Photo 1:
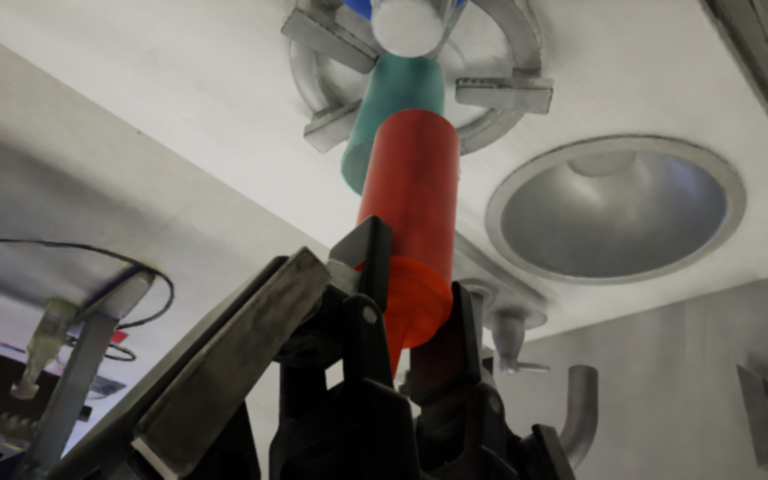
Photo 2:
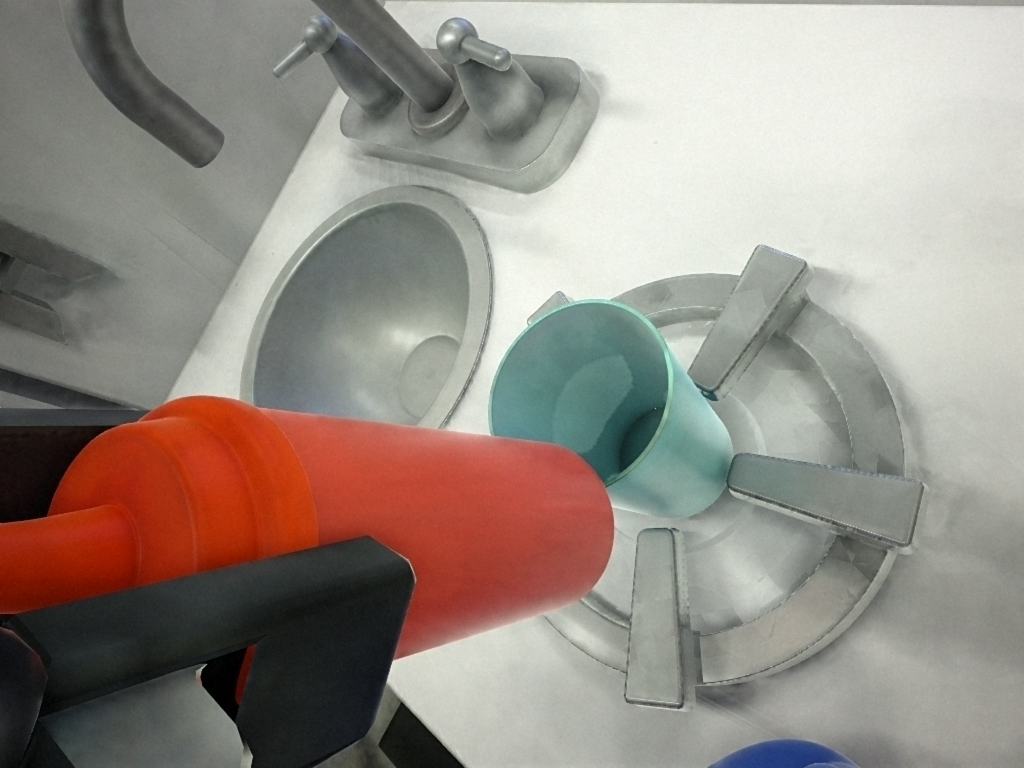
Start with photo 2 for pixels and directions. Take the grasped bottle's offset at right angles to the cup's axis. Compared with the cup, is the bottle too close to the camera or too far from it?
Too close

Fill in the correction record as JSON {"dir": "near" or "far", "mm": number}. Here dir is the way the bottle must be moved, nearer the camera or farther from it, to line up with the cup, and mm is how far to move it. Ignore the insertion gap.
{"dir": "far", "mm": 12.9}

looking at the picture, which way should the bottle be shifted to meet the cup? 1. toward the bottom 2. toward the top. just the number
2

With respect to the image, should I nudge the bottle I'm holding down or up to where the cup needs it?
up

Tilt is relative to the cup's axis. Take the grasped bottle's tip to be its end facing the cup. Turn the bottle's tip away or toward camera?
toward

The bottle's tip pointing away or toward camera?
away

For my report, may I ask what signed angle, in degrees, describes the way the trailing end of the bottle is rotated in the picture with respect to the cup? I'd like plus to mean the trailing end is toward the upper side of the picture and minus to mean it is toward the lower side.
-9°

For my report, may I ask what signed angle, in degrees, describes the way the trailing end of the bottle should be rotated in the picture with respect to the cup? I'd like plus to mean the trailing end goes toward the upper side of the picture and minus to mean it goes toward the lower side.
+9°

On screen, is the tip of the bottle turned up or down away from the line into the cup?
up
